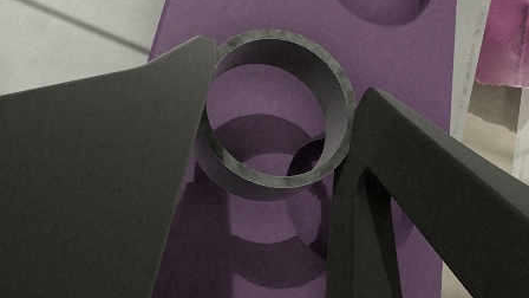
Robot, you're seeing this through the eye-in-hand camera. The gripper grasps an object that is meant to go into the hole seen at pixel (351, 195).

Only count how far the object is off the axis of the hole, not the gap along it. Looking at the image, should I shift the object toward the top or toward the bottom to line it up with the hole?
Shift it toward the bottom of the image.

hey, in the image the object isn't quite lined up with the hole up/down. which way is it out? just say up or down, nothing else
up

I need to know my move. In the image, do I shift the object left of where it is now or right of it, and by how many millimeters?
Right of it, 21.5 mm

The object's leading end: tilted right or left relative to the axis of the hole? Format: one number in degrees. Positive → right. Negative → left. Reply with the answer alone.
0.1

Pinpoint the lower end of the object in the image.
[262, 125]

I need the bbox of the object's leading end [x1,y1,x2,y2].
[186, 55, 334, 201]

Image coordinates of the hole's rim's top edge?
[348, 128]

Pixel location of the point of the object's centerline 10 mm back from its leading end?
[277, 106]

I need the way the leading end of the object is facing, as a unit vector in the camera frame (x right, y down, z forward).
[-0.25, 0.37, 0.89]

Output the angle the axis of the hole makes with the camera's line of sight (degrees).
25.1°

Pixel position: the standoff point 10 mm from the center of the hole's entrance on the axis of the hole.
[371, 184]

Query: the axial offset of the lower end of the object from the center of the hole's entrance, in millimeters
12.5 mm

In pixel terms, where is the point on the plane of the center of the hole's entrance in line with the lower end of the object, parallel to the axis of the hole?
[247, 144]

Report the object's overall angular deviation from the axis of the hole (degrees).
0.3°
